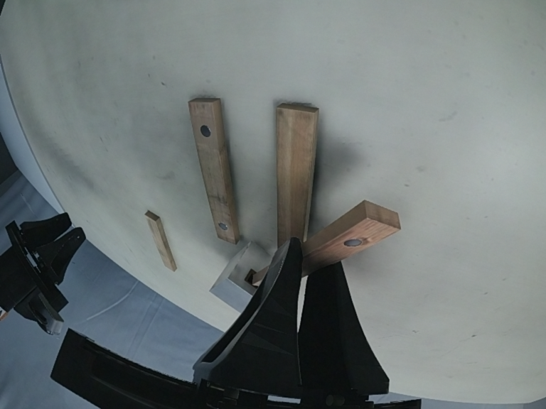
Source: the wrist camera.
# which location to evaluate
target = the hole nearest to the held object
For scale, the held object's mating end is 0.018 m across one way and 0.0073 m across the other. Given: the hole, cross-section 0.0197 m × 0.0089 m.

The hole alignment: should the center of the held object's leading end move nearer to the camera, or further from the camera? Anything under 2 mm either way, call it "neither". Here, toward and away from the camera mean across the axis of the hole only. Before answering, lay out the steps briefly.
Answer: Leading end at [264, 282], hole at [261, 283]
Gap along the axis ≈ 5.5 mm
Pushed straight in, it lands at [261, 283]
Its miss has a component of 0.1 px further from the camera
Scale that way ≈ 1.22 px/mm
Offset = 0.1 / 1.22 = 0.1 mm
So: neither
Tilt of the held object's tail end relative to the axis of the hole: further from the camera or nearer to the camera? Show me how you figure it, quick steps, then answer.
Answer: Leading end at [264, 282]
50 mm back along its center line: [300, 263]
If it were straight, that would be at [306, 260]
The difference has a component of 6.7 px nearer to the camera
At about 1.45 px/mm, that's 6.7 / 1.45 = 4.6 mm
Its tail end leans asin(4.6 / 50) = 5° that way, so its leading end points further from the camera
So: Nearer
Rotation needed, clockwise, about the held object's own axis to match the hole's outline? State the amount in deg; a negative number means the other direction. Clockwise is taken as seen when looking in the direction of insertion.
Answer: 25
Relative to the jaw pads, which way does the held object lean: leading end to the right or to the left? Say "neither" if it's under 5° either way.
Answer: neither
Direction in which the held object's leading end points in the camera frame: [-0.40, 0.46, 0.79]
